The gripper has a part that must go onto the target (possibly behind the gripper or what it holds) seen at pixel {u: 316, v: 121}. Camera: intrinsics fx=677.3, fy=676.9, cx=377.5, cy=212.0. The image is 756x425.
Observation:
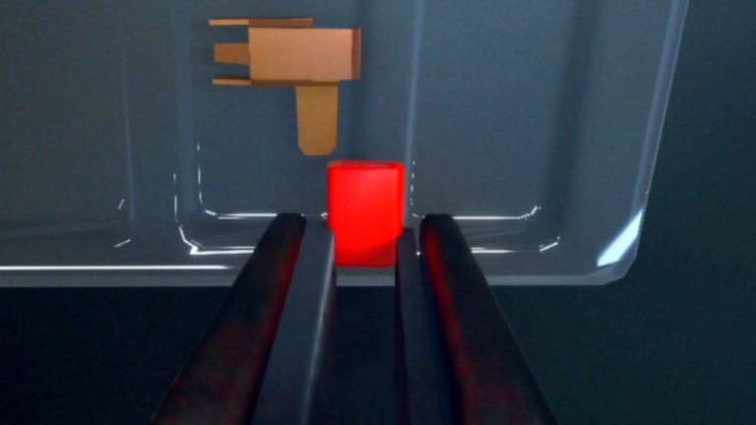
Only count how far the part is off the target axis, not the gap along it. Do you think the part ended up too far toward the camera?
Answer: No
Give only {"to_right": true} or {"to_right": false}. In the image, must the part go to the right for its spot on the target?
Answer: {"to_right": false}
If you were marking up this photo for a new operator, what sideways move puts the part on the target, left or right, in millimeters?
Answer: Left, 2 mm
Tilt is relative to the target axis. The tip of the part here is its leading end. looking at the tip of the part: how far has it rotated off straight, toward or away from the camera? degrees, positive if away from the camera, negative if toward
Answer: +4.6°
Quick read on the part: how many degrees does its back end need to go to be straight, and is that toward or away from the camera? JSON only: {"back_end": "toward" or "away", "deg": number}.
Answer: {"back_end": "away", "deg": 4.6}
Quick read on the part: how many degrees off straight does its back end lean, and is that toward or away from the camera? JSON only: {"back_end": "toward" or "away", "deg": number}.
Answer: {"back_end": "toward", "deg": 4.6}
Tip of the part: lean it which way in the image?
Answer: Left
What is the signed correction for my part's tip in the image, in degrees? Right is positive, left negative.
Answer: -6.9°
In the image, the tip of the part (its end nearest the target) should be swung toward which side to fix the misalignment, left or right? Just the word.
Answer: left
